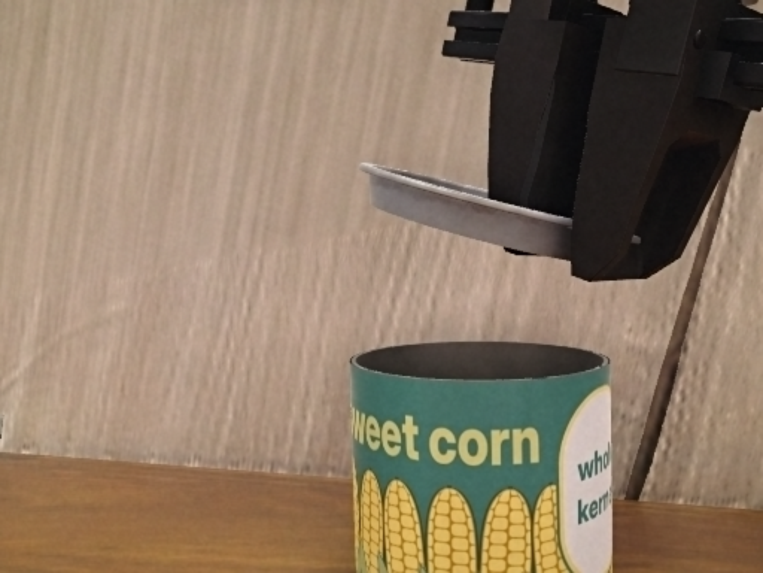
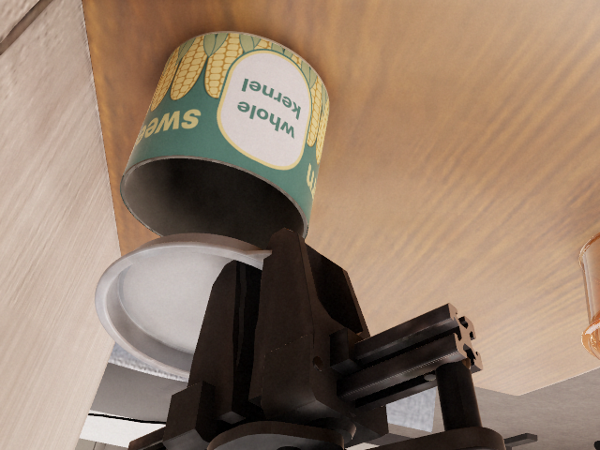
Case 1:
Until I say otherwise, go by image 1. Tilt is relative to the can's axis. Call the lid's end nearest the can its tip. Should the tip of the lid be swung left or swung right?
It should be swung right.

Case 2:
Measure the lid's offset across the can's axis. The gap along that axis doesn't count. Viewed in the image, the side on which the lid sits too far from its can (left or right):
Right

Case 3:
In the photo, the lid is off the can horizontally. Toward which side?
The right side

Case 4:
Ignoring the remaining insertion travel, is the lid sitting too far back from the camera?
No.

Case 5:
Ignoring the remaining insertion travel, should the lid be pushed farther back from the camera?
Yes.

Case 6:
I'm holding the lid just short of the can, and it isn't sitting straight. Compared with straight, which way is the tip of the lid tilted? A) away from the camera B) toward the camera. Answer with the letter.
A
